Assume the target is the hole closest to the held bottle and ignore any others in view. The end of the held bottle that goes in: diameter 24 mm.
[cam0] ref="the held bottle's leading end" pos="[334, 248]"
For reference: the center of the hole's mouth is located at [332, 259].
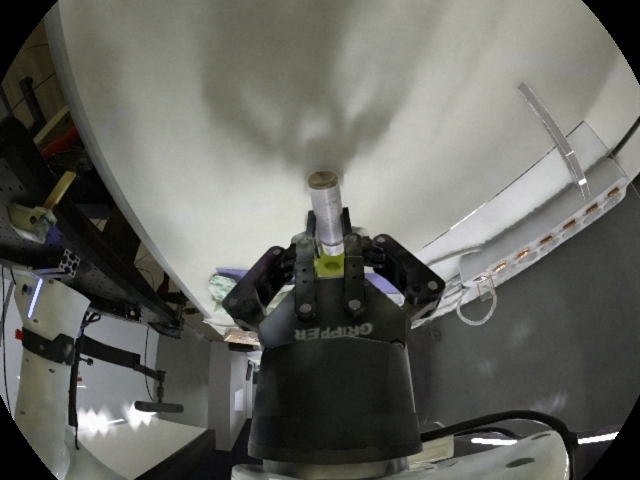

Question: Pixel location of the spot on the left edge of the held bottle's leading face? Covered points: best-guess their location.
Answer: [323, 248]

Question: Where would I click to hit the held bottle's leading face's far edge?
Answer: [335, 240]

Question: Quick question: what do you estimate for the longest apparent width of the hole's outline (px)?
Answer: 24 px

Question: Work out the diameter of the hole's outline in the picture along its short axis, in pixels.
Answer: 21 px

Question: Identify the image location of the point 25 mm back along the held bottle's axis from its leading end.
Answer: [331, 228]

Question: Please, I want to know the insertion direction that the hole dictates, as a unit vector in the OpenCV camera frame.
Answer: [0.01, 0.52, 0.85]

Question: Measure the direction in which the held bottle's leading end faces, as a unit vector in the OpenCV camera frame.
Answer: [0.15, 0.71, 0.69]

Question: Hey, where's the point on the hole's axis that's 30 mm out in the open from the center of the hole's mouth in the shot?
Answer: [334, 244]

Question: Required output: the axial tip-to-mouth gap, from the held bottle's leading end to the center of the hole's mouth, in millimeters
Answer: 22.6 mm

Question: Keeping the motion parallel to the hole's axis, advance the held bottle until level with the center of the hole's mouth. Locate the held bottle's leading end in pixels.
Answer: [333, 259]

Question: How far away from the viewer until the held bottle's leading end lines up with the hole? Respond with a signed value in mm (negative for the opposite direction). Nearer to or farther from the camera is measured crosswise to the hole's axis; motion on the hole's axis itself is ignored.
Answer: -0.2

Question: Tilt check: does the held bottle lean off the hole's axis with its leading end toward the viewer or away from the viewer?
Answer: toward

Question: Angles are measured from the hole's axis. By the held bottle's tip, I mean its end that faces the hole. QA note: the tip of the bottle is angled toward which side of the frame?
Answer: Right

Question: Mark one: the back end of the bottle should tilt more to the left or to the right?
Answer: right
